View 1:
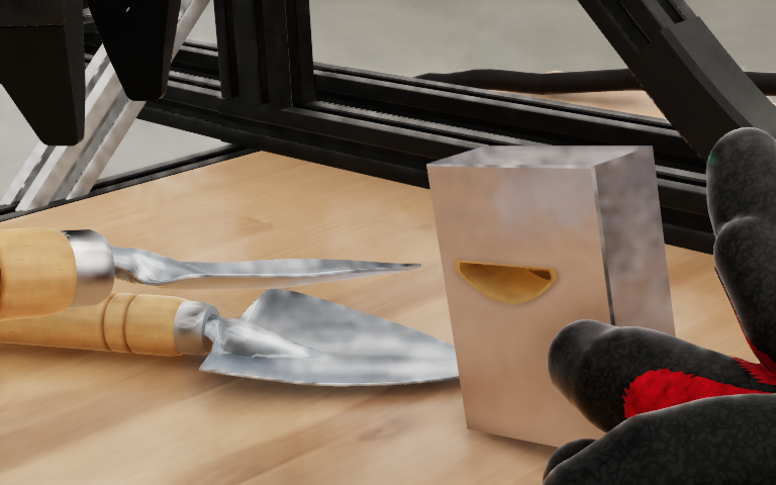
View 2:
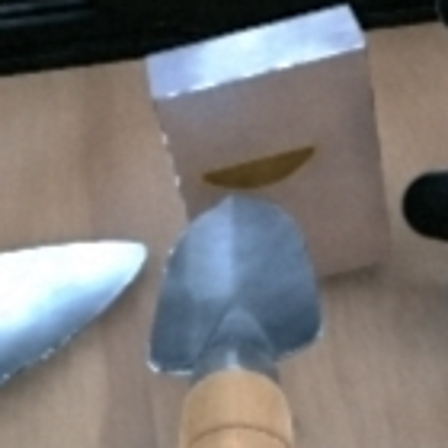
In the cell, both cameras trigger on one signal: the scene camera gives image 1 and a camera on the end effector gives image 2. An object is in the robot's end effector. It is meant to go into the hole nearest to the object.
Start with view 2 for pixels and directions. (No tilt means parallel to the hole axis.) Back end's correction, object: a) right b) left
a

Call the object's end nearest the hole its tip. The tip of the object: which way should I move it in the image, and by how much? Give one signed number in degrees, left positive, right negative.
5.1°

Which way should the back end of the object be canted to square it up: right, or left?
It should be canted right.

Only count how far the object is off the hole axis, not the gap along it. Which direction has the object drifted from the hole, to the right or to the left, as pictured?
It has drifted to the left.

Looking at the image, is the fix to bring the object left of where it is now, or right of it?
The fix is to bring it right.

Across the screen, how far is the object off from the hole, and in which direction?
8 mm to the left

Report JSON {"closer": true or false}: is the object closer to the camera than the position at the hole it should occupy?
{"closer": true}

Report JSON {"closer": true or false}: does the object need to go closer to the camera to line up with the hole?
{"closer": false}

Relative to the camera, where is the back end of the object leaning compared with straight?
Toward the camera

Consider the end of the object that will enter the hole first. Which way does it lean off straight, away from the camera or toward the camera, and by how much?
Away from the camera, 11.3°

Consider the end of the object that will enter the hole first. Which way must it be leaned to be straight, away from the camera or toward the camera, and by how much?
Toward the camera, 11.3°
